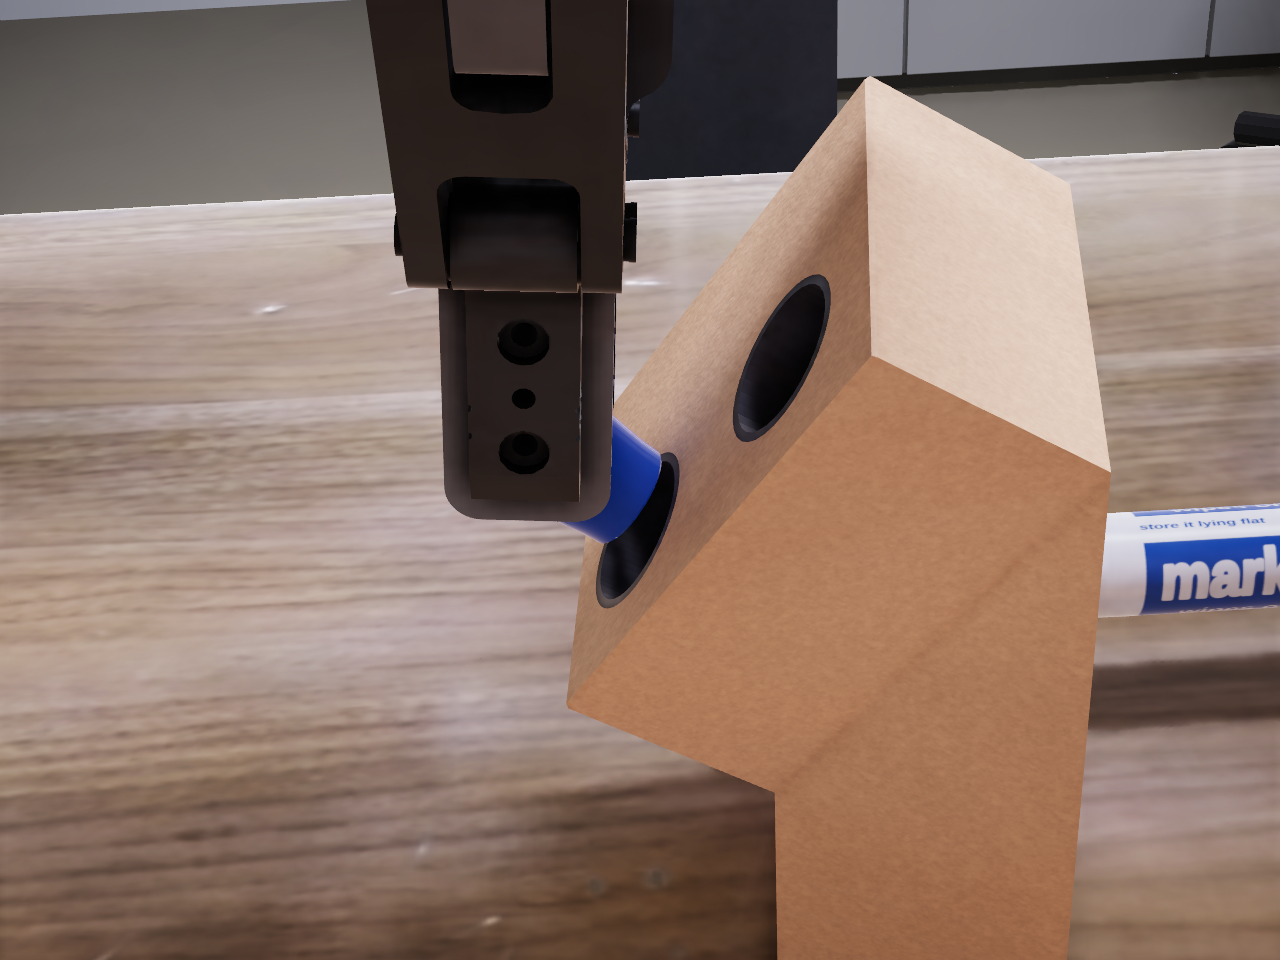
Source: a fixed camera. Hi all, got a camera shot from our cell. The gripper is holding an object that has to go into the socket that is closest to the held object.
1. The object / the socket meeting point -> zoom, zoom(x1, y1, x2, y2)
zoom(480, 340, 850, 710)
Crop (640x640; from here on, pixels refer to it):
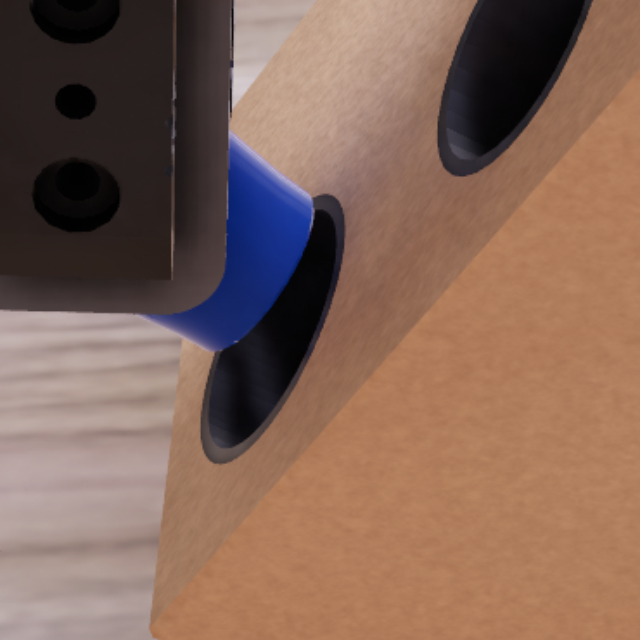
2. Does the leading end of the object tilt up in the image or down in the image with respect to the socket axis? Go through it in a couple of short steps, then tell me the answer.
Leading end at [259, 273]
10 mm back along its center line: [160, 210]
If it were straight, that would be at [152, 224]
The difference has a component of 17.0 px up in the image
At about 12.39 px/mm, that's 17.0 / 12.39 = 1.4 mm
Its back end leans asin(1.4 / 10) = 8° that way, so its leading end points down in the image
Answer: Down
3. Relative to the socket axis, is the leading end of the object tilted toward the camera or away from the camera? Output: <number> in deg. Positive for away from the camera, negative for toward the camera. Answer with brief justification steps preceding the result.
Leading end at [259, 273]
10 mm back along its center line: [160, 210]
If it were straight, that would be at [152, 224]
The difference has a component of 0.4 px toward the camera
At about 3.36 px/mm, that's 0.4 / 3.36 = 0.1 mm
Its back end leans asin(0.1 / 10) = 1° that way, so its leading end points away from the camera
Answer: 1
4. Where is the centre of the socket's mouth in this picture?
[271, 328]
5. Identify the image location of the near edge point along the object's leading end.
[287, 285]
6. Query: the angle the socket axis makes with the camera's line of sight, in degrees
72°
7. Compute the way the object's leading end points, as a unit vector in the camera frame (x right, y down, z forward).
[0.80, 0.51, 0.31]
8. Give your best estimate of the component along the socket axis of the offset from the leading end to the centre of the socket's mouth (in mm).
2.7 mm
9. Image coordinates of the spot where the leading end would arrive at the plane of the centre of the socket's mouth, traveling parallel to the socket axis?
[288, 286]
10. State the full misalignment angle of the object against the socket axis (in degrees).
8°
